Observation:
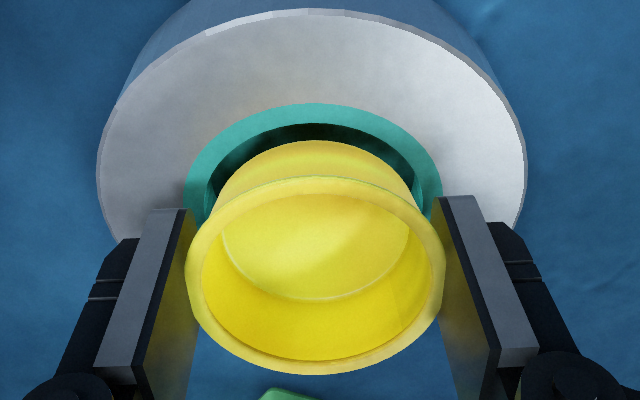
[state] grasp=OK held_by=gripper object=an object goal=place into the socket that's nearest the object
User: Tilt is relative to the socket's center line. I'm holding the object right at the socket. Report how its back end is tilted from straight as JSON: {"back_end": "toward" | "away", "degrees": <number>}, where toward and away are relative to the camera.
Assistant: {"back_end": "toward", "degrees": 7.4}
